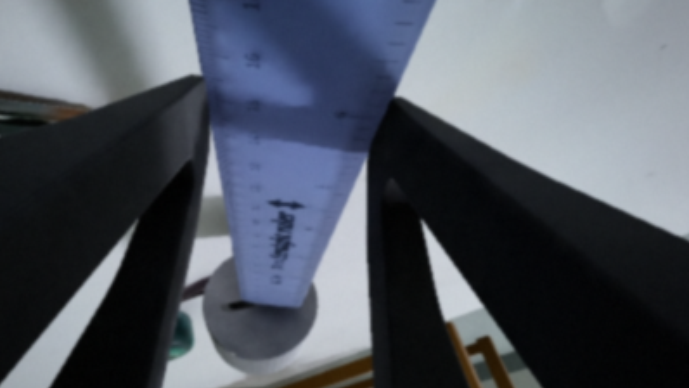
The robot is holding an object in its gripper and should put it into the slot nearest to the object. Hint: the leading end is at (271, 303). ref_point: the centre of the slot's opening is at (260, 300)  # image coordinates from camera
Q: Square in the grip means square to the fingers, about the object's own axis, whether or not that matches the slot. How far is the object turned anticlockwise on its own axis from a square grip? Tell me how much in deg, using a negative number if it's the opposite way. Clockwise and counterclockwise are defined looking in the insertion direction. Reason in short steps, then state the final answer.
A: Across its leading end, its midline runs from (243, 300) to (299, 306)
Square in the fingers, that would run from (242, 301) to (299, 305)
So it's rolled about 2° clockwise
So: -2

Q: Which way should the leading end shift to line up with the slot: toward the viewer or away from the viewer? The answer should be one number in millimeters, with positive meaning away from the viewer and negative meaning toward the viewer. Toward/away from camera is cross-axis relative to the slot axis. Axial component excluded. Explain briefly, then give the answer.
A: Leading end at (271, 303), slot at (260, 300)
Gap along the axis ≈ 1.0 mm
Pushed straight in, it lands at (271, 304)
Its miss has a component of 3.0 px toward the viewer
Scale that way ≈ 1.89 px/mm
Offset = 3.0 / 1.89 = 1.6 mm
So: 1.6

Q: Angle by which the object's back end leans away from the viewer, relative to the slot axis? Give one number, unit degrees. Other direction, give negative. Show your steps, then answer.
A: If it were straight, the object would be seen about 18° from end-on
It's seen about 12° from end-on
Its back end leans 18 - 12 = 6° toward the viewer, so its leading end points away from the viewer
So: -6

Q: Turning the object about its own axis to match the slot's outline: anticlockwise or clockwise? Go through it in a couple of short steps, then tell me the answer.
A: Across its leading end, its midline runs from (243, 300) to (299, 306)
Matched to the slot, that would run from (243, 309) to (298, 297)
So it's rolled about 20° clockwise
So: anticlockwise
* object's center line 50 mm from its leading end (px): (274, 277)
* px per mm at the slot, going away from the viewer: 1.9
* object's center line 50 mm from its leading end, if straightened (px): (274, 265)
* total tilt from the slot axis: 6 deg
